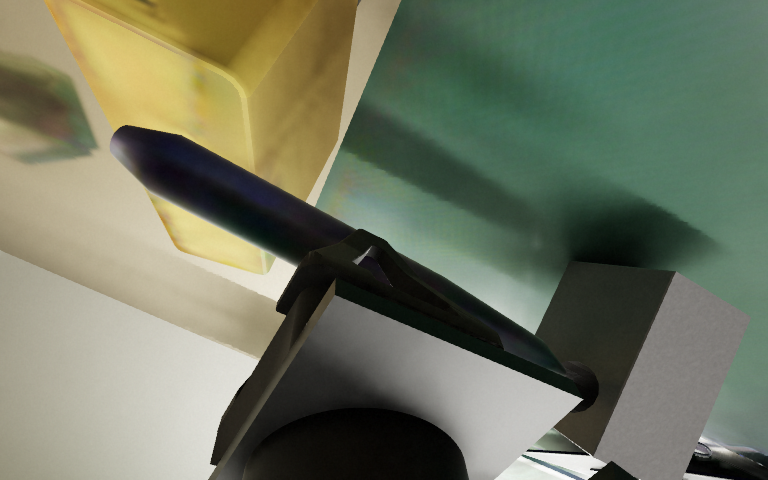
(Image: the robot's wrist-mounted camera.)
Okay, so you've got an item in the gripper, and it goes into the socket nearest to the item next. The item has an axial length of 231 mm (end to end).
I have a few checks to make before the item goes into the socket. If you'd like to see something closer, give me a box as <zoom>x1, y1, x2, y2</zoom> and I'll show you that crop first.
<zoom>490, 300, 630, 440</zoom>
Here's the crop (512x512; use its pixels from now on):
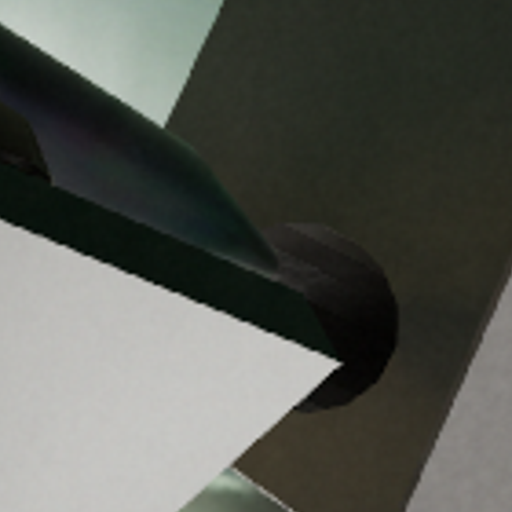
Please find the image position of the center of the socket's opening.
(294, 313)
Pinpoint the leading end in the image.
(260, 261)
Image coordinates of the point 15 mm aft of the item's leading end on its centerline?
(174, 216)
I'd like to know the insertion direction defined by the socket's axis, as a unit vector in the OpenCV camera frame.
[0.86, 0.46, 0.20]
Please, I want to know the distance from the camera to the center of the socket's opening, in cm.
26.0 cm
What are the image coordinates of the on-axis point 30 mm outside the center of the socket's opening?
(120, 225)
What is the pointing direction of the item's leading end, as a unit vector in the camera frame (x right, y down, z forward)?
[0.87, 0.47, 0.18]
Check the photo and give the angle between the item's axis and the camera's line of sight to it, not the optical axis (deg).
54
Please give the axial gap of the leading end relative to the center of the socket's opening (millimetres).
6.6
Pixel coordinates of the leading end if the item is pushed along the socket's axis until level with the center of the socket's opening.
(297, 280)
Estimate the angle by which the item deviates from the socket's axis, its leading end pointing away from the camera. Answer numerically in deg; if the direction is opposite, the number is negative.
-1
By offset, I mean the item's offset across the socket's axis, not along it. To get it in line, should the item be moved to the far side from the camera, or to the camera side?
To the camera side, 2.1 mm.
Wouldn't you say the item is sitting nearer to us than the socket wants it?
No
